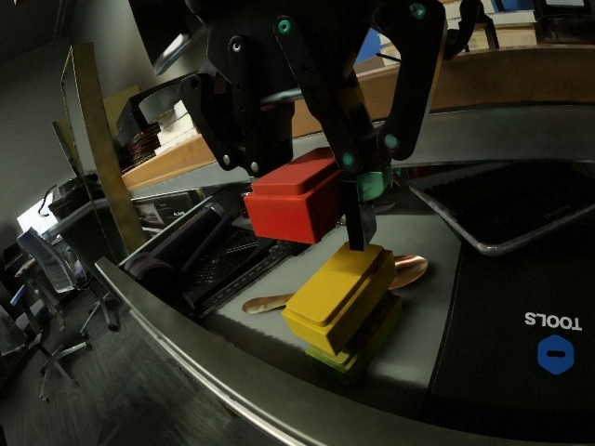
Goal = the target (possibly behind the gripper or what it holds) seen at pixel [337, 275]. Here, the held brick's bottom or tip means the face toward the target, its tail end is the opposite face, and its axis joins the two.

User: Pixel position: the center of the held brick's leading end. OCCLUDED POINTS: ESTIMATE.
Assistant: (320, 207)
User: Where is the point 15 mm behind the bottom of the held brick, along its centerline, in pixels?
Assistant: (314, 178)
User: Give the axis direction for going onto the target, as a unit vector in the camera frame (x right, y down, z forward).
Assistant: [0.34, 0.83, 0.43]
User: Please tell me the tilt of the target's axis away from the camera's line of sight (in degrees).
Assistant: 51
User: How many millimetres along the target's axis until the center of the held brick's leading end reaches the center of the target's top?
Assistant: 35.2 mm
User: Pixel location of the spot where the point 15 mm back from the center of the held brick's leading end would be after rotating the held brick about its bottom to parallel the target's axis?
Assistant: (310, 180)
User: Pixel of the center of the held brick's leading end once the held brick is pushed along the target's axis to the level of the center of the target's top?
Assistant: (339, 262)
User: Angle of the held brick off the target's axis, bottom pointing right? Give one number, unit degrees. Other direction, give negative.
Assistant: -8
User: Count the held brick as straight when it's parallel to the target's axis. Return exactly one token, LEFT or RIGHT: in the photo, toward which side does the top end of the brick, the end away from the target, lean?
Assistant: RIGHT
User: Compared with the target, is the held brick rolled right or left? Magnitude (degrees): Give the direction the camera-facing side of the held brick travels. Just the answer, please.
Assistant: 11 degrees right
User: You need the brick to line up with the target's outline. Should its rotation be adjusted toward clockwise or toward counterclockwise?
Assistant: It should be adjusted toward clockwise.
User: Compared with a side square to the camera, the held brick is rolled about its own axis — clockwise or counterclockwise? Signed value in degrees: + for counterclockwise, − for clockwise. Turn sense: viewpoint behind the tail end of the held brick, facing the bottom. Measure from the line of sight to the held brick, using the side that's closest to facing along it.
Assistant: -34
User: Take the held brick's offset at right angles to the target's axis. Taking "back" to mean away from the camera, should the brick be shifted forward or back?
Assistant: forward
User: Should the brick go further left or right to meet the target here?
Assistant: left
